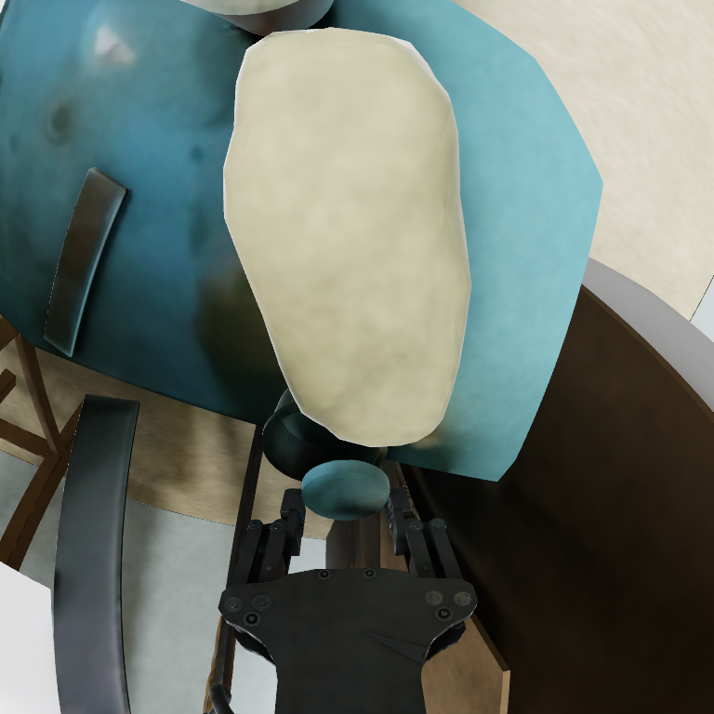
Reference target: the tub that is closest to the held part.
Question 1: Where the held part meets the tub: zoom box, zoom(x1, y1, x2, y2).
zoom(210, 350, 480, 620)
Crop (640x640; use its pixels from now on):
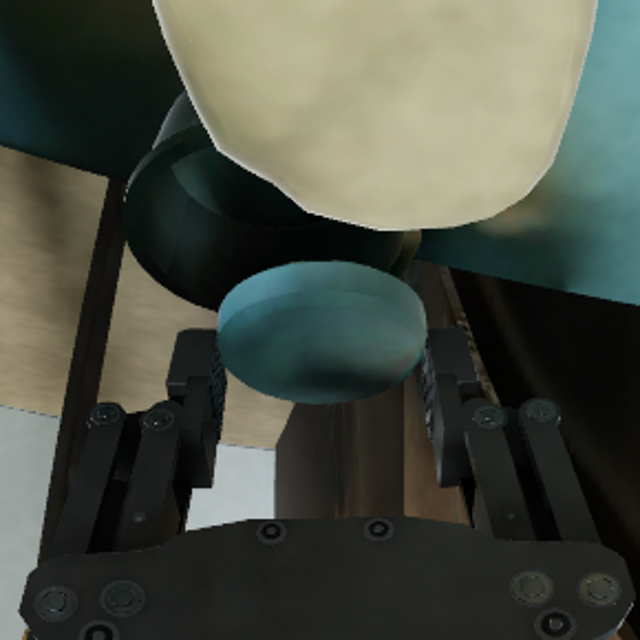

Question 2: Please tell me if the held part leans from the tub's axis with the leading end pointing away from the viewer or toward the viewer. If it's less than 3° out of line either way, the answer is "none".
none

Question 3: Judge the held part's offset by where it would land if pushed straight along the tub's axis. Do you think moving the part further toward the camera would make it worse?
Yes

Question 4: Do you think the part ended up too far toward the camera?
Yes

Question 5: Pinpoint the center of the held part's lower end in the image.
[321, 316]

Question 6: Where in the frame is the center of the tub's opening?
[271, 235]

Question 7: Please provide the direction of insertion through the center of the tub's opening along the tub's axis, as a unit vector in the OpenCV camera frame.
[-0.04, -0.57, 0.82]

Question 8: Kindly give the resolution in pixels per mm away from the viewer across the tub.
2.7

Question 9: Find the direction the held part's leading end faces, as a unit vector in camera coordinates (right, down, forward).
[-0.03, -0.58, 0.81]

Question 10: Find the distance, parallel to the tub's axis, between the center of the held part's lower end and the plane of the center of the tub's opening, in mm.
27 mm

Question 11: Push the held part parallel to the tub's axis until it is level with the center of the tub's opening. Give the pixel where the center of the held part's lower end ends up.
[320, 224]
